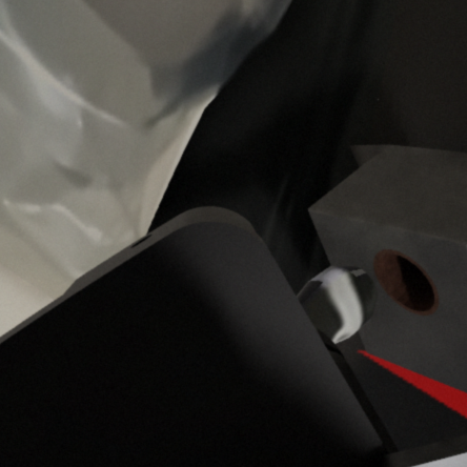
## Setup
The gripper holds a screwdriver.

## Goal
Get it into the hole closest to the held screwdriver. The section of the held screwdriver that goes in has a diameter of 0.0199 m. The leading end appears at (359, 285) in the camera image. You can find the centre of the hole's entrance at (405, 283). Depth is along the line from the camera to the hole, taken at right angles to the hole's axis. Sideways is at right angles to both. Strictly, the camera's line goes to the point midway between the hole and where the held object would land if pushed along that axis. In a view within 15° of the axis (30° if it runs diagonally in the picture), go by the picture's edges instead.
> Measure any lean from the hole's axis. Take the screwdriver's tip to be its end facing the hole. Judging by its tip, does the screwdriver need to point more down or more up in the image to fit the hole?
up
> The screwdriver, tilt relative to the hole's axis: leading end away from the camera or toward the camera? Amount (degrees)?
6 deg away
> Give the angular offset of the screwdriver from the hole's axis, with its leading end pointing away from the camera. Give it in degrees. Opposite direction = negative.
6
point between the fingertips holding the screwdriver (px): (210, 401)
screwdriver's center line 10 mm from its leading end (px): (337, 303)
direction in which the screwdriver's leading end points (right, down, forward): [0.68, -0.53, 0.50]
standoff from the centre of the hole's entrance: 12 mm
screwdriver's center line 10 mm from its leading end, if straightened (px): (338, 306)
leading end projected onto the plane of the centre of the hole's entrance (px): (385, 261)
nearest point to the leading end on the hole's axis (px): (380, 308)
